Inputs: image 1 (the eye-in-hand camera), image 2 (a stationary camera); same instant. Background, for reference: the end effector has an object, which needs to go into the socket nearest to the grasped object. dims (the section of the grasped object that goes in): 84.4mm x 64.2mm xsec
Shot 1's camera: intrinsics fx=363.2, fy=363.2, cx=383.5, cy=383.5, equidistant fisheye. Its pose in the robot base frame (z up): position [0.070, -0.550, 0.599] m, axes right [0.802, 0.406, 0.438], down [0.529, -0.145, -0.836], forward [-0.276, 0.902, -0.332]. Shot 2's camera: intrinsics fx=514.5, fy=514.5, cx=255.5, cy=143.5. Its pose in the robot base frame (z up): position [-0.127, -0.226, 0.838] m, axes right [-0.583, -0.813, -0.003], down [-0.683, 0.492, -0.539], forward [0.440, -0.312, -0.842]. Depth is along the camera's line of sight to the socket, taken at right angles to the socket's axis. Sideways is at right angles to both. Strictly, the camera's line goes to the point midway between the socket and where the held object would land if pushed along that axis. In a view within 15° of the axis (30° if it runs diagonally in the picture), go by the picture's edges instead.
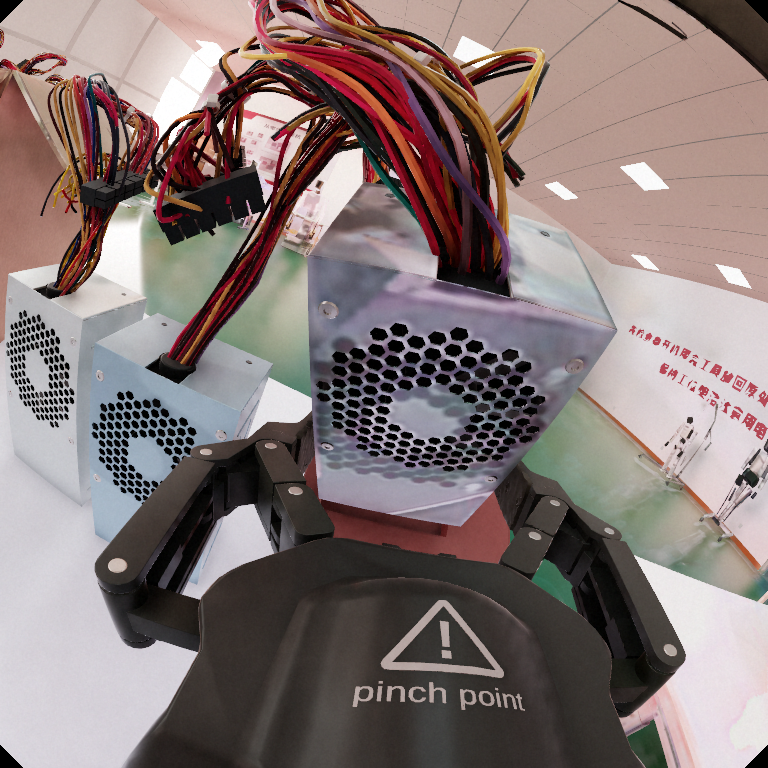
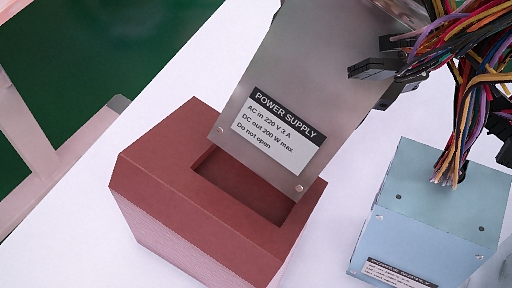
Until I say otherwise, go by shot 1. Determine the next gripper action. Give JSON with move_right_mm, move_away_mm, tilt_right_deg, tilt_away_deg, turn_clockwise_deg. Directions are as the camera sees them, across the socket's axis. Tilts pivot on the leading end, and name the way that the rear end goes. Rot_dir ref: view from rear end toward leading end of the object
{"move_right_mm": -0.4, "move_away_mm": 4.4, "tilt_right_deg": 3, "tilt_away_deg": 4, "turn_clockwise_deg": 0}
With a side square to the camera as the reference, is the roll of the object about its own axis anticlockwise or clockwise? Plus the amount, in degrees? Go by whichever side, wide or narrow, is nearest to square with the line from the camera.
Anticlockwise, 7.9°
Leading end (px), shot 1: (398,466)
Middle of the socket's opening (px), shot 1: (391,480)
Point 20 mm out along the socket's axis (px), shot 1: (398,466)
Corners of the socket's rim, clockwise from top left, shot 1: (341,427), (453,455), (447,537), (317,507)
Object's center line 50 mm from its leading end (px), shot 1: (414,420)
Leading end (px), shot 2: (266,151)
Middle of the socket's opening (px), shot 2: (251,176)
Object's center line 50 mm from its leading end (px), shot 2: (298,105)
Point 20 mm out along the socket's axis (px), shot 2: (260,159)
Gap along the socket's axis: 26.7 mm
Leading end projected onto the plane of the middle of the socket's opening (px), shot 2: (253,174)
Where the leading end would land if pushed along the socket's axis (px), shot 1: (389,485)
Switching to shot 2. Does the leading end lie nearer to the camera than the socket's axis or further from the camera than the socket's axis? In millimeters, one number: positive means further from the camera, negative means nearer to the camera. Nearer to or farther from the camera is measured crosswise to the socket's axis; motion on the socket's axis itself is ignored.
4.3
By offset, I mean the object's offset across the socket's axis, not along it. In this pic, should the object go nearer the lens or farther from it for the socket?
Nearer
